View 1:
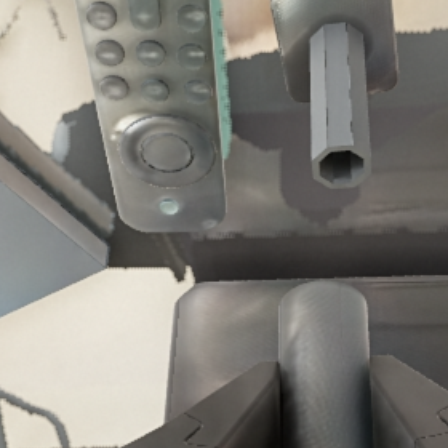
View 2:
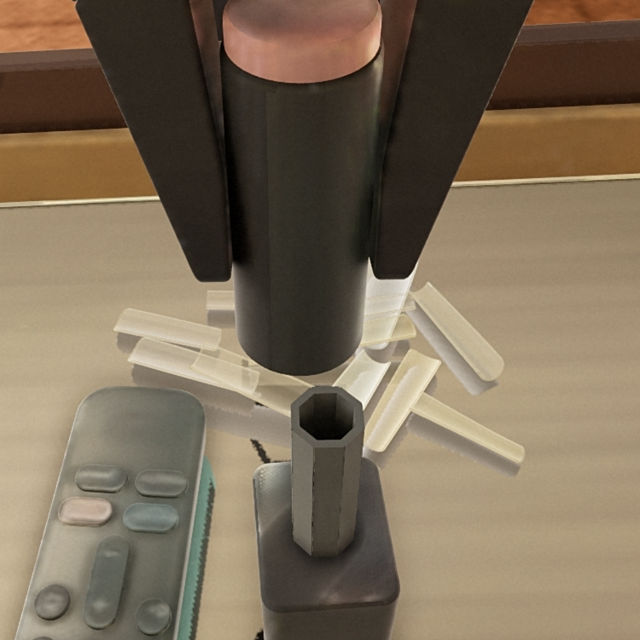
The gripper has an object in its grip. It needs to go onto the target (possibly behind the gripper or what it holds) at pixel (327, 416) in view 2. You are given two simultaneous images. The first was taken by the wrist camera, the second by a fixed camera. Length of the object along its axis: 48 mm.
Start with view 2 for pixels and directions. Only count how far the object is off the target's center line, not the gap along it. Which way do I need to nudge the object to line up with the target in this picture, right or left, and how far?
Right, 4.4 mm

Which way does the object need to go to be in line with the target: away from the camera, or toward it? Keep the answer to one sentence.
It needs to go away from the camera.
